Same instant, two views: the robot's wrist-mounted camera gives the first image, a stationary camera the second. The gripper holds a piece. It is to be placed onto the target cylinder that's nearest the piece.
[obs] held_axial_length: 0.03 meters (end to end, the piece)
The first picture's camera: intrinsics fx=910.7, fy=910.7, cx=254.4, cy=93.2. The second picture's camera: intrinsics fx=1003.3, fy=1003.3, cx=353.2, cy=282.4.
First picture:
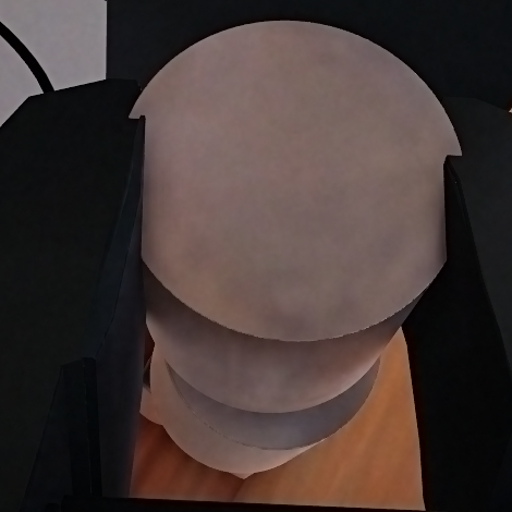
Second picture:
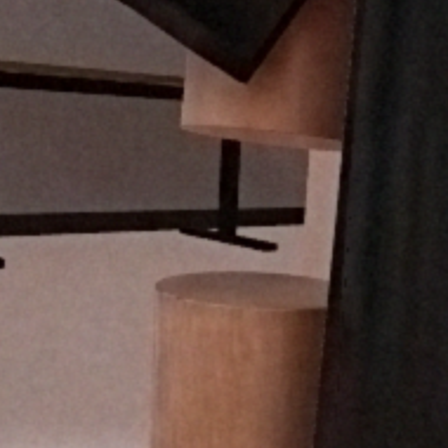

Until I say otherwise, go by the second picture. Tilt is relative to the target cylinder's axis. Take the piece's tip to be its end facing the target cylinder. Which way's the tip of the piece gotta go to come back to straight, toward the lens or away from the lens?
Away

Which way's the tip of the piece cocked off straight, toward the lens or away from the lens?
Toward

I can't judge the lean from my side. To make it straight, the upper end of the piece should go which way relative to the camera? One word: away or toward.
toward

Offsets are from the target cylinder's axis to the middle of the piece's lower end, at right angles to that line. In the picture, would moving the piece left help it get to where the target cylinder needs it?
Yes

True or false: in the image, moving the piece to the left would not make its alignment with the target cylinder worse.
True

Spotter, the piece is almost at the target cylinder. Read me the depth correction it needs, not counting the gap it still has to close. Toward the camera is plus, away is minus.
+4 mm

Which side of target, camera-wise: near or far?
Far.

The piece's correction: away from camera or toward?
Toward the camera.

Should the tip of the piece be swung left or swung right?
It should be swung right.

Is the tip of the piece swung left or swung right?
It's swung left.
